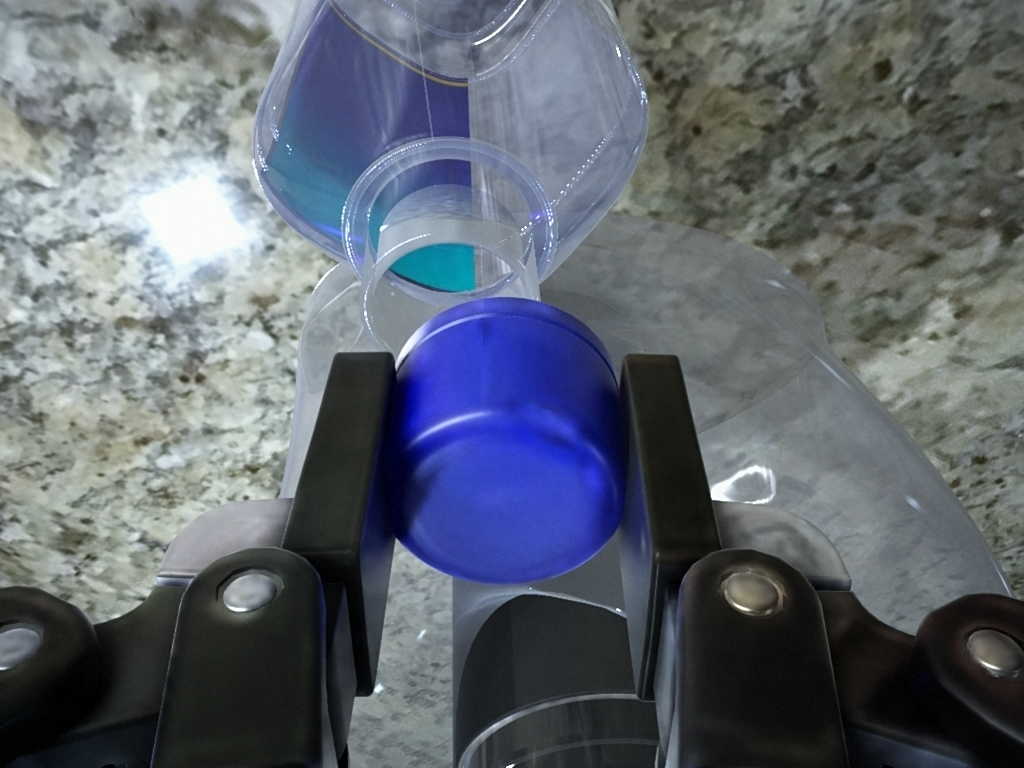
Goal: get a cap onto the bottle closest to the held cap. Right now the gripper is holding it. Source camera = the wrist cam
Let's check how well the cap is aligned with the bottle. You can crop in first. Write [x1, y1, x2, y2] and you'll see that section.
[270, 40, 820, 590]
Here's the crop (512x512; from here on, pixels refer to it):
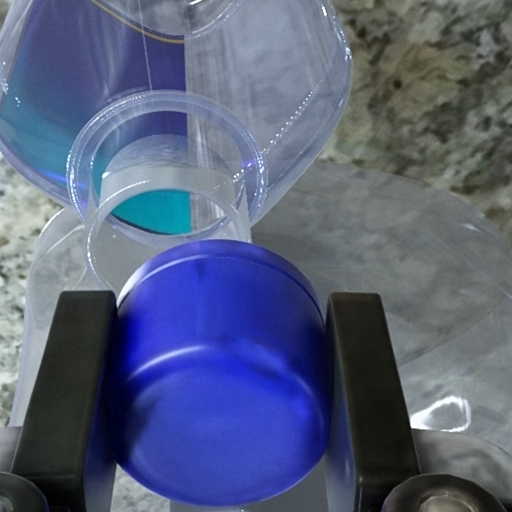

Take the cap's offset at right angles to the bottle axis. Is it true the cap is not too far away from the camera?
No

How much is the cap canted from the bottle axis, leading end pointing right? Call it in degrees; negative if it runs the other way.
+3

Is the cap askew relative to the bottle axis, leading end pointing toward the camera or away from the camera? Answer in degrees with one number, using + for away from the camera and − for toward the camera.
+4

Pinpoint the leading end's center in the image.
[218, 327]

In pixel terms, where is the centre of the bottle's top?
[168, 251]

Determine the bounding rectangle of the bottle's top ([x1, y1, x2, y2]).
[82, 178, 252, 316]

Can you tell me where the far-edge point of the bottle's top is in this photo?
[171, 316]

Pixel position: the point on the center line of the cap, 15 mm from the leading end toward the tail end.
[217, 394]

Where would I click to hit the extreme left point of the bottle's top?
[82, 254]

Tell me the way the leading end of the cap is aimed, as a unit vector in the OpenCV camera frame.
[0.00, -0.59, 0.81]

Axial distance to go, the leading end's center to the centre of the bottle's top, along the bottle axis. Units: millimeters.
9.5 mm

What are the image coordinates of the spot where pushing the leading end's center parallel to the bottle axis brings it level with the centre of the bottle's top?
[216, 287]
